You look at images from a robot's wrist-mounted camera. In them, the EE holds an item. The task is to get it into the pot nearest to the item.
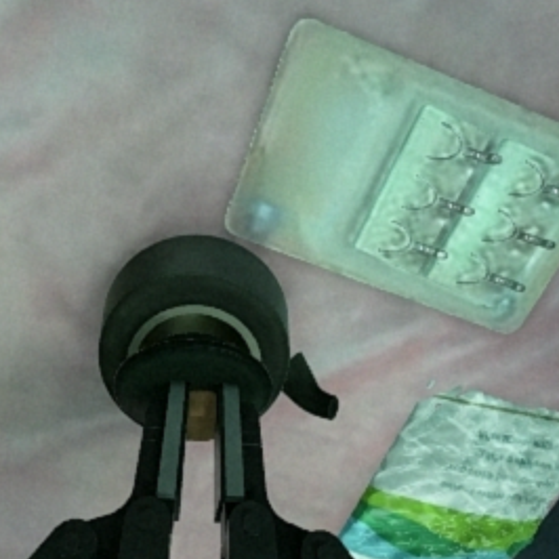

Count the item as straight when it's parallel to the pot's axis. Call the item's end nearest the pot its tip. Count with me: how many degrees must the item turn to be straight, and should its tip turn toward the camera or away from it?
24 degrees, away from the camera.
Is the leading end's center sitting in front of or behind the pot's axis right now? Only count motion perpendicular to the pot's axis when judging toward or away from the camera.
in front
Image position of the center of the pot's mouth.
(194, 367)
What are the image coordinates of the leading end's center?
(194, 365)
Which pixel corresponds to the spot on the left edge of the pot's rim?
(134, 365)
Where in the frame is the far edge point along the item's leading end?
(192, 394)
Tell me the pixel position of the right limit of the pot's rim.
(253, 370)
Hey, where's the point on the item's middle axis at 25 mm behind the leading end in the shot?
(192, 424)
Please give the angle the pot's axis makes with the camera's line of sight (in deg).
31 degrees
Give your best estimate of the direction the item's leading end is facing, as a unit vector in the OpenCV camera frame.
[0.00, -0.66, 0.75]
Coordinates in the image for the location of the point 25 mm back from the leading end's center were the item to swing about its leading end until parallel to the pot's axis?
(192, 404)
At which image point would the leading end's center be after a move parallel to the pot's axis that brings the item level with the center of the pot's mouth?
(194, 354)
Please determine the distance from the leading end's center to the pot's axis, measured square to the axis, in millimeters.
6.6 mm
